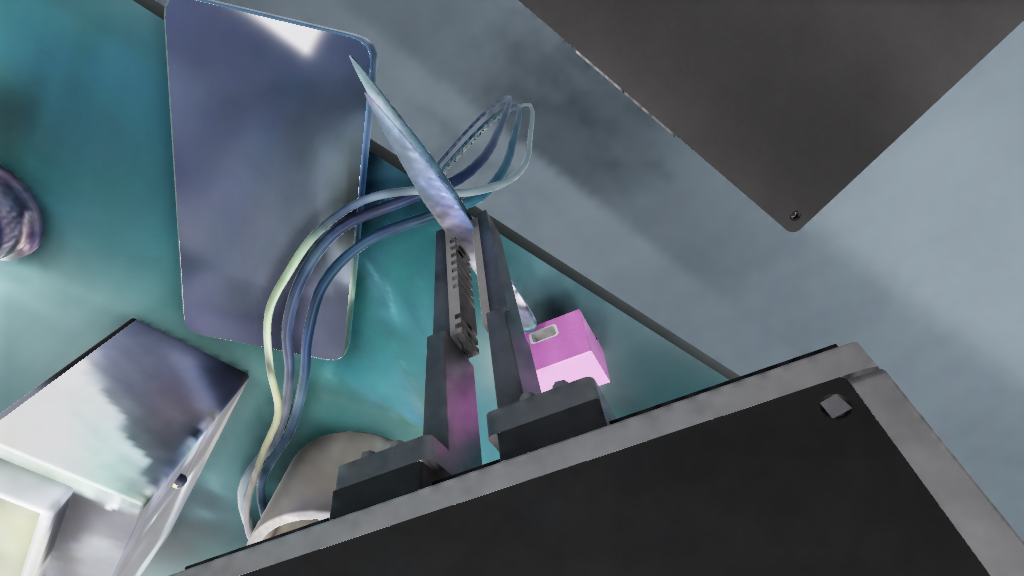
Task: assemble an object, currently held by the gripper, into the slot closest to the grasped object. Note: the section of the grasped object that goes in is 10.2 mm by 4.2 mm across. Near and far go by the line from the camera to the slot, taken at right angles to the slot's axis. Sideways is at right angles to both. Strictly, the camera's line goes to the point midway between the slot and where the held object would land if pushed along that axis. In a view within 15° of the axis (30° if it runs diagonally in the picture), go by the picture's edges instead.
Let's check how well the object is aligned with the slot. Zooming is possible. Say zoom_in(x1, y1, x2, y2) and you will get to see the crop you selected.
zoom_in(490, 290, 590, 390)
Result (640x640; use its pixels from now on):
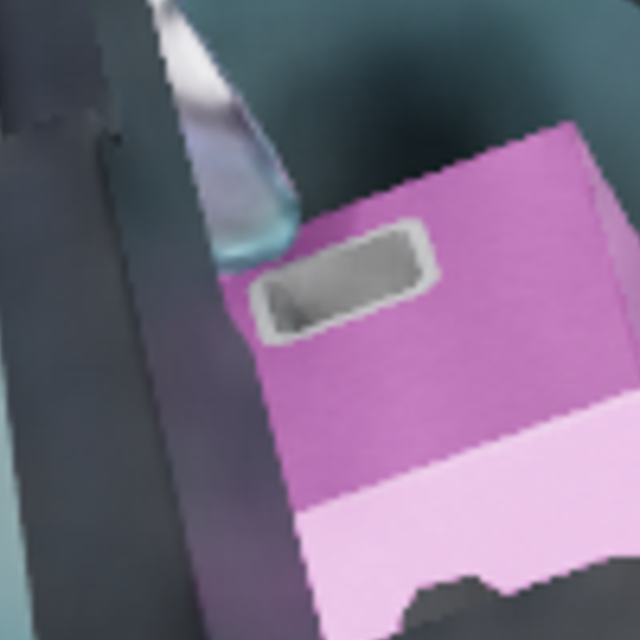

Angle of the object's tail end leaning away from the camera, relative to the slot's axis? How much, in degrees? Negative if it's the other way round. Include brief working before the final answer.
Leading end at (255, 251)
10 mm back along its center line: (201, 171)
If it were straight, that would be at (200, 175)
The difference has a component of 3.3 px farther from the camera
At about 10.93 px/mm, that's 3.3 / 10.93 = 0.3 mm
Its tail end leans asin(0.3 / 10) = 2° that way, so its leading end points closer to the camera
Answer: +2

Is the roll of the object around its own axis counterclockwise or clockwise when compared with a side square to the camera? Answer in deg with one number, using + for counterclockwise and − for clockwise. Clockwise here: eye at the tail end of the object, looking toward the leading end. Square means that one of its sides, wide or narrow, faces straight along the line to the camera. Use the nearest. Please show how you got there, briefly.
Across its leading end, its midline runs from (206, 269) to (304, 233)
Square to the camera, that would run from (211, 281) to (299, 221)
So it's rolled about 19° clockwise
Answer: -19

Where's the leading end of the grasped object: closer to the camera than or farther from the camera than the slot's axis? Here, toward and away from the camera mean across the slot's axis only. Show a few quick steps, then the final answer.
Leading end at (255, 251), slot at (342, 282)
Gap along the axis ≈ 1.9 mm
Pushed straight in, it lands at (265, 264)
Its miss has a component of 59.0 px farther from the camera
Scale that way ≈ 11.04 px/mm
Offset = 59.0 / 11.04 = 5.3 mm
Answer: farther

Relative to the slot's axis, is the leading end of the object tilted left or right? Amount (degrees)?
1° left

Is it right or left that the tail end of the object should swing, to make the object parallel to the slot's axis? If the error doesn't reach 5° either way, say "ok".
ok

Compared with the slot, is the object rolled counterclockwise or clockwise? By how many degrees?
0°
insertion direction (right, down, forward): [0.40, 0.57, 0.71]
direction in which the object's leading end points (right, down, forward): [0.40, 0.60, 0.69]
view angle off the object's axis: 41°
